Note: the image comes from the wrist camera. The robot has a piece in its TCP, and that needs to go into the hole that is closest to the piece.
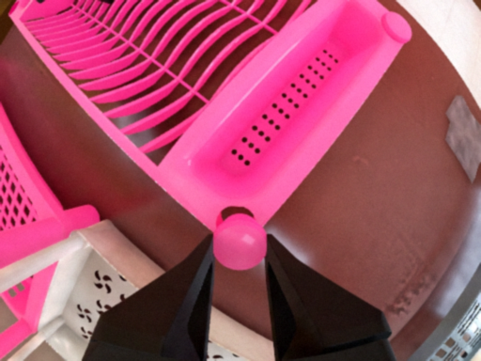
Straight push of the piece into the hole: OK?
Not yet. Tilt the piece's rear end 11 degrees closer to the camera, pivoting on its leading end. Move the piece 3 mm left and 3 mm closer to the camera. Then guide it straight in.
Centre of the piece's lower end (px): (239, 230)
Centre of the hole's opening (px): (236, 224)
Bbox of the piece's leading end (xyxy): [221, 213, 258, 246]
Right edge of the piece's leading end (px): (258, 231)
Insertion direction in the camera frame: [0.01, -0.06, 1.00]
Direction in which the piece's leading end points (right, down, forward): [-0.01, -0.25, 0.97]
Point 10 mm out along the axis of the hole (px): (235, 229)
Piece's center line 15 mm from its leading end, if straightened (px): (239, 239)
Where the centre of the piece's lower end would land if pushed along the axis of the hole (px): (239, 229)
